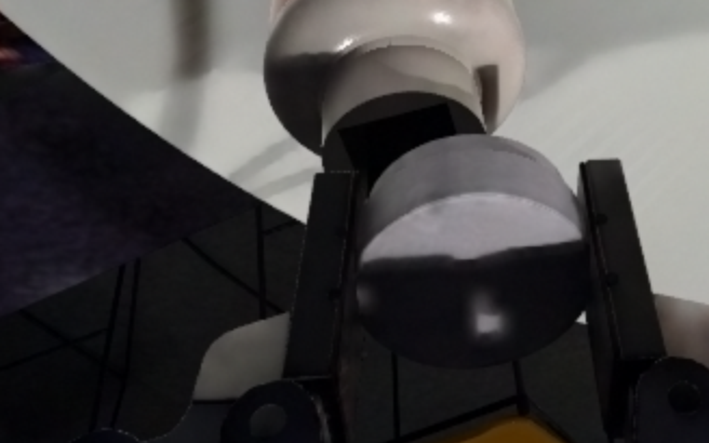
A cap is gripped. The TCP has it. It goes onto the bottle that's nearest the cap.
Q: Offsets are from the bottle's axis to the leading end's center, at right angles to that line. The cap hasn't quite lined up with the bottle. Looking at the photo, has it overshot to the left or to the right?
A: It has overshot to the right.
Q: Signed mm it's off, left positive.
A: -10 mm
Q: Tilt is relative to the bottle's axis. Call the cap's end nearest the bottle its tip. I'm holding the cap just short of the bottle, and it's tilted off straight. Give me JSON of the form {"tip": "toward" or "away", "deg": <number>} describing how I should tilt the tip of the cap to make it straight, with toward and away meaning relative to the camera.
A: {"tip": "toward", "deg": 7}
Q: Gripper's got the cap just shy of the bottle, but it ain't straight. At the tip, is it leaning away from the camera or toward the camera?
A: Away
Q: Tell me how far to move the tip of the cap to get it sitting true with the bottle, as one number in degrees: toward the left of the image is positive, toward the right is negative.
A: 4°
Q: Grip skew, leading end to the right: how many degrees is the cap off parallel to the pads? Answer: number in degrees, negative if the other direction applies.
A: -2
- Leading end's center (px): (469, 215)
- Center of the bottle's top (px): (406, 154)
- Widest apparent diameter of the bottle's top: 167 px
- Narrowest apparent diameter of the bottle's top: 117 px
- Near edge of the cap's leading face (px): (461, 134)
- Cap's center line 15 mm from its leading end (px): (474, 281)
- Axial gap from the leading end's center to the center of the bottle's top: 17 mm
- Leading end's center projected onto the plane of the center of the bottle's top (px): (457, 146)
